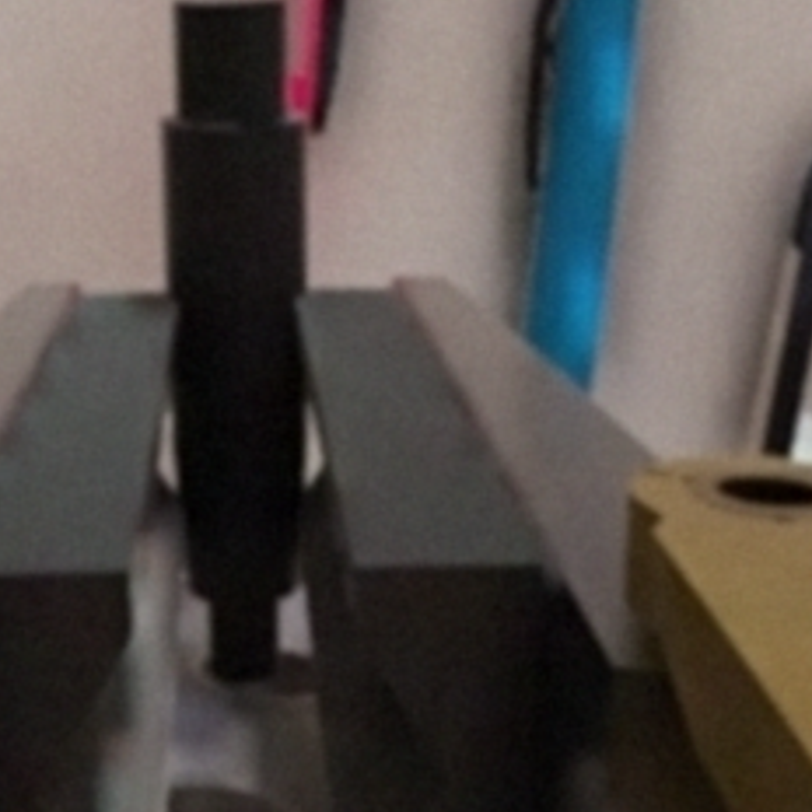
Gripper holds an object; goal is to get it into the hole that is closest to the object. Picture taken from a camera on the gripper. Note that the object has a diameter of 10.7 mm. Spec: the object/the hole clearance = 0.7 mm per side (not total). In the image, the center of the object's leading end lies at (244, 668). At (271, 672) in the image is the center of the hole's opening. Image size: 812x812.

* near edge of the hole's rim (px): (269, 697)
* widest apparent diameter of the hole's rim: 147 px
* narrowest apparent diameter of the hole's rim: 49 px
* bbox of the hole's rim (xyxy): [198, 647, 344, 698]
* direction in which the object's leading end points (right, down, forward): [0.03, 0.89, 0.45]
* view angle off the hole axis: 70 degrees
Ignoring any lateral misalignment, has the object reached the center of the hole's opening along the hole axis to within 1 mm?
yes
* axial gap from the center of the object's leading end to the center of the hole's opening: 0.8 mm
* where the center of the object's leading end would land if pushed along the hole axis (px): (243, 677)
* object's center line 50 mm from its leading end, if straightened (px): (301, 51)
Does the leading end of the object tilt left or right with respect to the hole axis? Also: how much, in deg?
right, 6 degrees
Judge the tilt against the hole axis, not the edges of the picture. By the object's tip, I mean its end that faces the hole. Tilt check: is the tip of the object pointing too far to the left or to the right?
right
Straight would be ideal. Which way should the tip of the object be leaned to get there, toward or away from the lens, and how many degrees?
Toward the lens, 7°
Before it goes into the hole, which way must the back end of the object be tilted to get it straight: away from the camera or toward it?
The back end must be tilted 7° away from the camera.
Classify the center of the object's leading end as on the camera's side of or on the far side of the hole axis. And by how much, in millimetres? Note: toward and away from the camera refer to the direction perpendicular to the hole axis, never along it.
camera's side, 2.0 mm
